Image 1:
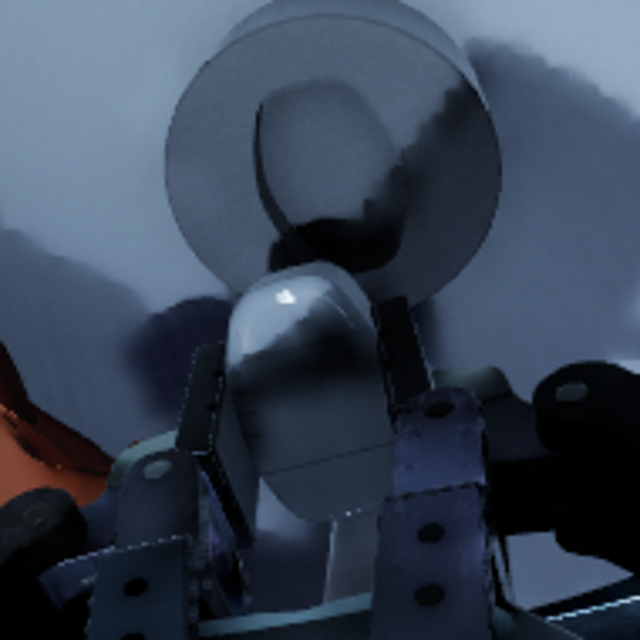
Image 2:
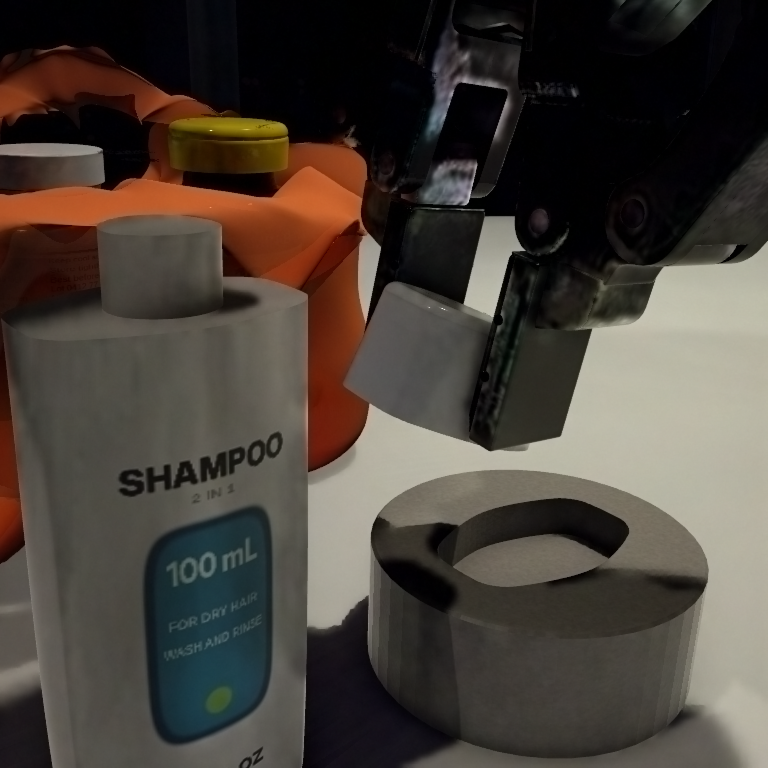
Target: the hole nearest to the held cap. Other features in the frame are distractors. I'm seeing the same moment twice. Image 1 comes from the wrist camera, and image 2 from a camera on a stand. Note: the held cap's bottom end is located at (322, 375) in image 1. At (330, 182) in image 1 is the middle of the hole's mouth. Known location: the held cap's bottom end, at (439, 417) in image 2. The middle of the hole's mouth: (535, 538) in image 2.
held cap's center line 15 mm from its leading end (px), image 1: (316, 395)
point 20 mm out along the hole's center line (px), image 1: (323, 224)
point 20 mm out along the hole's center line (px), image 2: (543, 459)
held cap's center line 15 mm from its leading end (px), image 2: (469, 351)
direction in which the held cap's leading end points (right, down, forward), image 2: [-0.40, 0.90, 0.15]
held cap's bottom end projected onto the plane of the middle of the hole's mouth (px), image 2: (431, 561)
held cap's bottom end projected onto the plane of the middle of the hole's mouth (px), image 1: (333, 286)
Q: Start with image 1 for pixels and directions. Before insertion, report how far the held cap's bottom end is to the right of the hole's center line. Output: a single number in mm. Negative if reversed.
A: 3.9
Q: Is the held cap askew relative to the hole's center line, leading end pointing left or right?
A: right
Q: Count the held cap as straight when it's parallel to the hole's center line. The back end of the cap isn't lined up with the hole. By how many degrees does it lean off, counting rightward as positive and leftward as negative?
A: -3°
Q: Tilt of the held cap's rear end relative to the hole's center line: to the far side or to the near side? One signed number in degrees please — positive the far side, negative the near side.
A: -24
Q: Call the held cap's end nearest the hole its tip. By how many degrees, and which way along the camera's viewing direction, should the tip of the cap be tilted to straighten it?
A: 24° toward the camera
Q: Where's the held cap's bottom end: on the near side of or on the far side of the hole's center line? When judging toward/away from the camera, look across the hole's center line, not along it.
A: far side
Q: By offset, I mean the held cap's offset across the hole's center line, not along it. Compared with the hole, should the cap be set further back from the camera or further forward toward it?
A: Further forward
